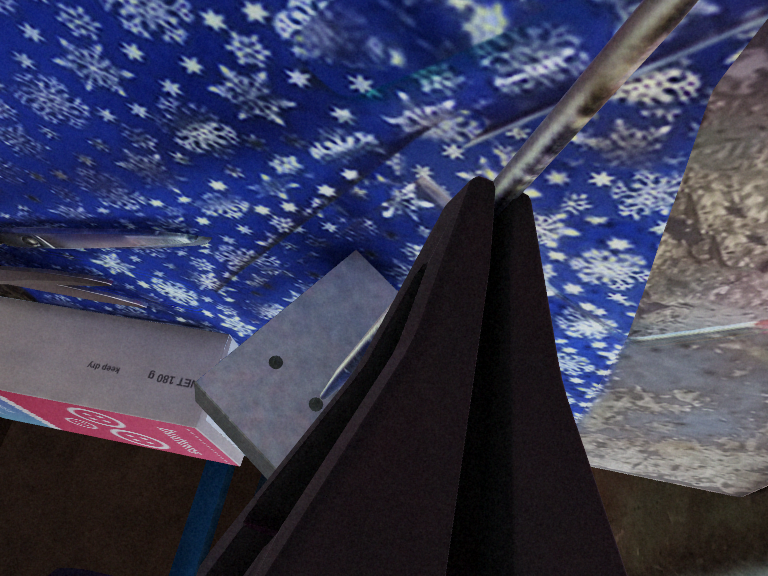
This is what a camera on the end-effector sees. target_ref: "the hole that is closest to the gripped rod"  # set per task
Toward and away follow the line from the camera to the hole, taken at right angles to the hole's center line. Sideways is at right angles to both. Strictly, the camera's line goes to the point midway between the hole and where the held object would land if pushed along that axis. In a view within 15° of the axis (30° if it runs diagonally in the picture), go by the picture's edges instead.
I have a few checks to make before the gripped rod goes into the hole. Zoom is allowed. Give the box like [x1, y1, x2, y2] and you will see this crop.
[270, 360, 370, 460]
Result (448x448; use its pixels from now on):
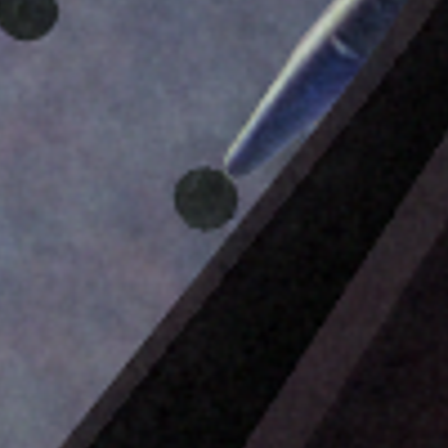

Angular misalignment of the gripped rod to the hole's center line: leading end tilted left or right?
Left

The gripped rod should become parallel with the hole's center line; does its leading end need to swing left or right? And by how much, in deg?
3 degrees right

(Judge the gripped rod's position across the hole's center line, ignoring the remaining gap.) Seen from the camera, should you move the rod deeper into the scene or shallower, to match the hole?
Deeper
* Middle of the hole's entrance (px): (206, 198)
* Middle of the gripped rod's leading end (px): (236, 168)
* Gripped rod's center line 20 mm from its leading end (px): (296, 99)
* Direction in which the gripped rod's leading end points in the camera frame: [-0.29, 0.38, 0.88]
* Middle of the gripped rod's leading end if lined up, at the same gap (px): (245, 132)
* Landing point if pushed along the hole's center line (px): (197, 232)
